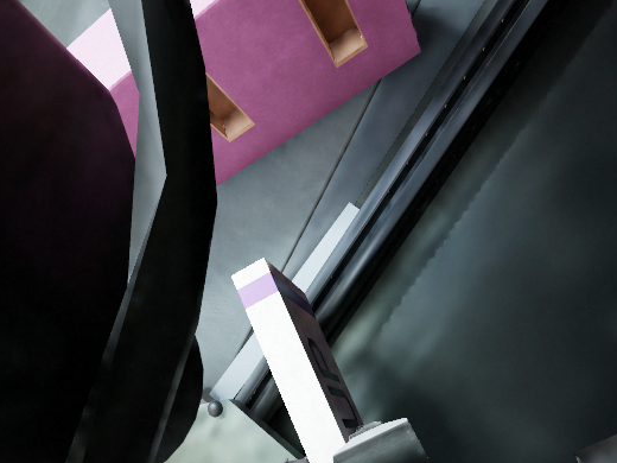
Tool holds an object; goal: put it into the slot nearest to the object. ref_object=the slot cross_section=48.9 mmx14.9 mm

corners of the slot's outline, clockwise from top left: x=161, y=78, x=188, y=56, x=251, y=122, x=228, y=138
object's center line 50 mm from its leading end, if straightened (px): x=310, y=399
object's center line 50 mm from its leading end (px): x=320, y=396
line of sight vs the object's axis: 66°
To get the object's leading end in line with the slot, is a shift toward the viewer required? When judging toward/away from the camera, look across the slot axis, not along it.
no
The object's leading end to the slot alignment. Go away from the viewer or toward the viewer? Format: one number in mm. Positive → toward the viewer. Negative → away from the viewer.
-7.5
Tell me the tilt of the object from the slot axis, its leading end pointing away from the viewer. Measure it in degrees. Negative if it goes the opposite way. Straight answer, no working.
-1
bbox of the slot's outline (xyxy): [161, 56, 251, 138]
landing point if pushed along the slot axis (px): x=205, y=89
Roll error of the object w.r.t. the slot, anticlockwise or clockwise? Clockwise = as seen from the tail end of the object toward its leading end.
clockwise
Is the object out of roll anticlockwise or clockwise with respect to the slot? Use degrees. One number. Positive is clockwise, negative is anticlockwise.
8
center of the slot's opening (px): x=210, y=102
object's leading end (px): x=271, y=285
